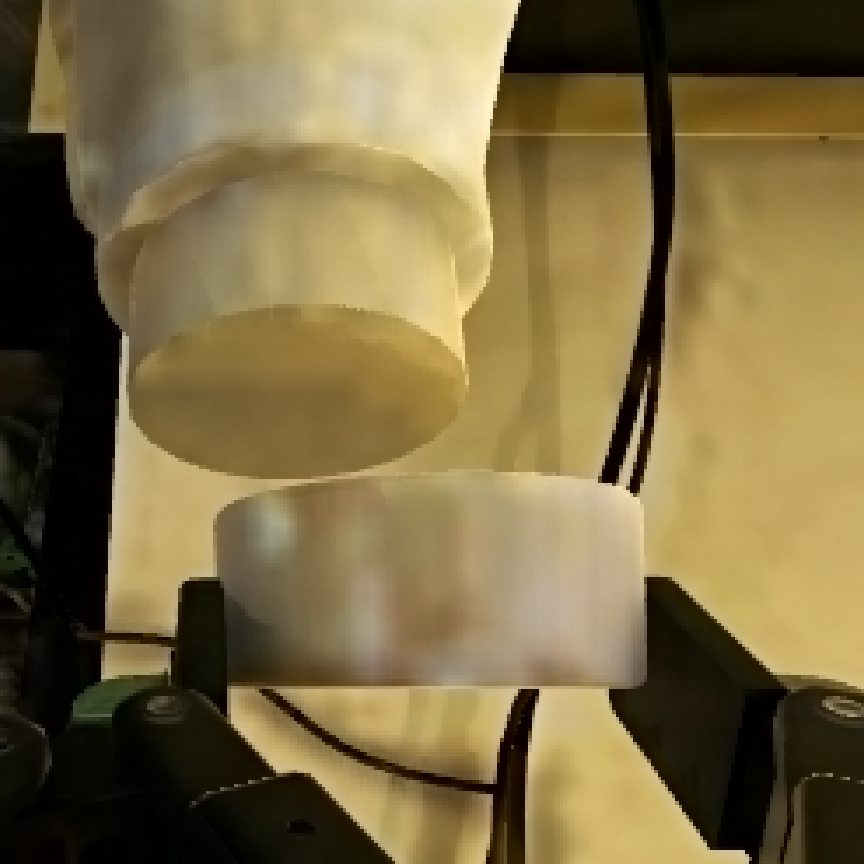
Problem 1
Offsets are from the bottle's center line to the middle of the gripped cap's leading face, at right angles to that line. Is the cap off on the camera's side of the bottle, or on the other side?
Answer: the camera's side
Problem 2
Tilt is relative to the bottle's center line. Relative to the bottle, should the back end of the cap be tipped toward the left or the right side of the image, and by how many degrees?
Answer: Toward the right side, 1.9 degrees
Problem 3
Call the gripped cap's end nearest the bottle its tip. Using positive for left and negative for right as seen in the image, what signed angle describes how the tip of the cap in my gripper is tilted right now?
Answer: -1.9°
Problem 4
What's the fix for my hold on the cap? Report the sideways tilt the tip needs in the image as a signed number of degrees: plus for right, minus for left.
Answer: -1.9°
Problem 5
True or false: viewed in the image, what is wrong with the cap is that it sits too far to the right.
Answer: True
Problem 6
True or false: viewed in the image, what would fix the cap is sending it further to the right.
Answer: False
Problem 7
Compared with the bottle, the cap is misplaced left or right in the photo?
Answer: Right
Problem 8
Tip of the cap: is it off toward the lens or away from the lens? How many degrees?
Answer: Toward the lens, 15.4°
